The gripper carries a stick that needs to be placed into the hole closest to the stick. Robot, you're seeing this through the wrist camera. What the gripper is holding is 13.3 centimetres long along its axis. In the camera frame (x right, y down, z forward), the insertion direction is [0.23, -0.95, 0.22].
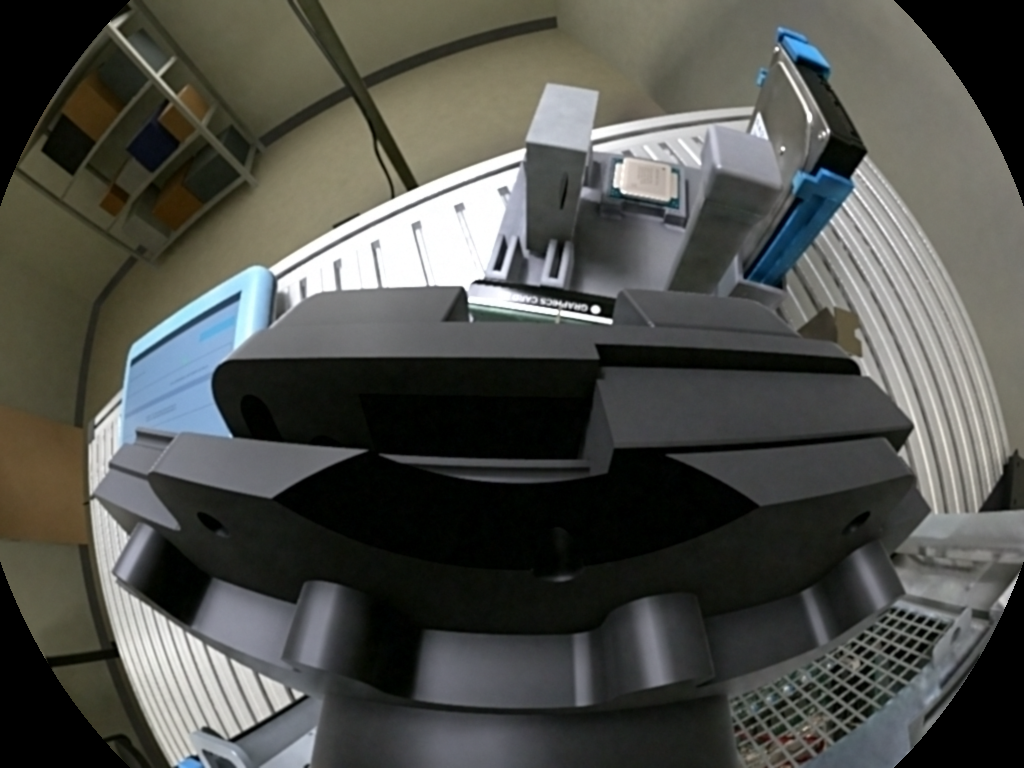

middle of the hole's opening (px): [562, 191]
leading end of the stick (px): [557, 320]
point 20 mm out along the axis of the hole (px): [556, 217]
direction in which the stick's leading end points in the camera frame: [0.23, -0.95, 0.22]
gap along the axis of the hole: 81.9 mm
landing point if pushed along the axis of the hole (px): [584, 186]

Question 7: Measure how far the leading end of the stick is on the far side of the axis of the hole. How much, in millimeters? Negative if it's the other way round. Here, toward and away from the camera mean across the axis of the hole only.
-7.7

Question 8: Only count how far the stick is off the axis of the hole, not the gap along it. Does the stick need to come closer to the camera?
No.

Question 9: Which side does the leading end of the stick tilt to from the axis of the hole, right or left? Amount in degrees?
0 deg

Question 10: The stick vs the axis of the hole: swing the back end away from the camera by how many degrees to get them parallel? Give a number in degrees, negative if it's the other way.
0

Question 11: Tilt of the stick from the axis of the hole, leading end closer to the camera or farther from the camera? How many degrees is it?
0 deg
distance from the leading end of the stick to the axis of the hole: 13.5 mm
